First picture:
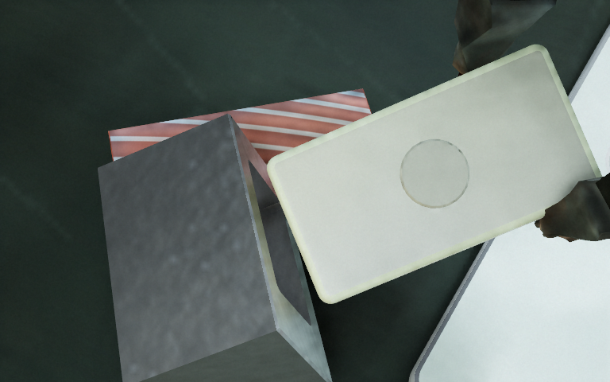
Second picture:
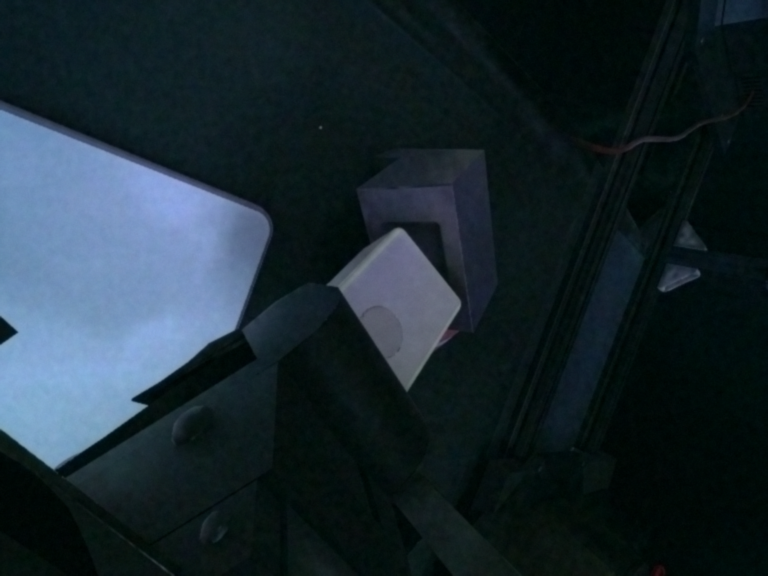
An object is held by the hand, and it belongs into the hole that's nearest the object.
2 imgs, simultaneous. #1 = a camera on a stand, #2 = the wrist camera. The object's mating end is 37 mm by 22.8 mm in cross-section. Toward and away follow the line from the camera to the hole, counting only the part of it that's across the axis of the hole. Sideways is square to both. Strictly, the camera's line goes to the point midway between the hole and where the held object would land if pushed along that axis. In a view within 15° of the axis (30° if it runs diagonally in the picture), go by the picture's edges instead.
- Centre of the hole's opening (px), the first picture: (279, 242)
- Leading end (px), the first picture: (294, 235)
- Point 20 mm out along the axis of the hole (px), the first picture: (355, 212)
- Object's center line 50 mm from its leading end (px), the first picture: (486, 157)
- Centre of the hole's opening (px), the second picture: (417, 268)
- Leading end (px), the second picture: (414, 273)
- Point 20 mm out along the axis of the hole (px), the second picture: (394, 297)
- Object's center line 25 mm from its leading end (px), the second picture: (378, 316)
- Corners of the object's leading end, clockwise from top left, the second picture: (367, 246), (403, 223), (464, 302), (424, 316)
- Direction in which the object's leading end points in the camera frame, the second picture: [0.53, -0.59, 0.60]
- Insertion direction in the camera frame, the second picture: [0.46, -0.53, 0.71]
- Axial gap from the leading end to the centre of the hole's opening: 4 mm
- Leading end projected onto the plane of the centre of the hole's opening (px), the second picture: (418, 268)
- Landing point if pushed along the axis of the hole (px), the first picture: (278, 241)
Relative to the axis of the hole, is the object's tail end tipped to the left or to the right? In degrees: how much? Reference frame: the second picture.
Left, 1 degree
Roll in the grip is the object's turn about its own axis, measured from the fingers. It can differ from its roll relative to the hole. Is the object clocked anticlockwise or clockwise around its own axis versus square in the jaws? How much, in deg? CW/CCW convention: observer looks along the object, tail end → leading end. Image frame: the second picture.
Anticlockwise, 13 degrees
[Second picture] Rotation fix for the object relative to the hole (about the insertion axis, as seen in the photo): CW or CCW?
CW
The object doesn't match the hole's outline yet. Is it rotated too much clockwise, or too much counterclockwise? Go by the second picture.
It's rotated too much counterclockwise.
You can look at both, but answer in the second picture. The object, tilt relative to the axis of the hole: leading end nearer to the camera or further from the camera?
Nearer
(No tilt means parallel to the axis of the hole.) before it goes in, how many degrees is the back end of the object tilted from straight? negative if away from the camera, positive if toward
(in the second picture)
-8°
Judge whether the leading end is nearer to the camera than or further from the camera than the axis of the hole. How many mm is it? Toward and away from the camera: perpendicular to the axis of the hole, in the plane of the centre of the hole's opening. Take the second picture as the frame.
0 mm
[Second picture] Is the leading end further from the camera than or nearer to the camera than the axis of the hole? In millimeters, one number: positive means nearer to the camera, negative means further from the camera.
0
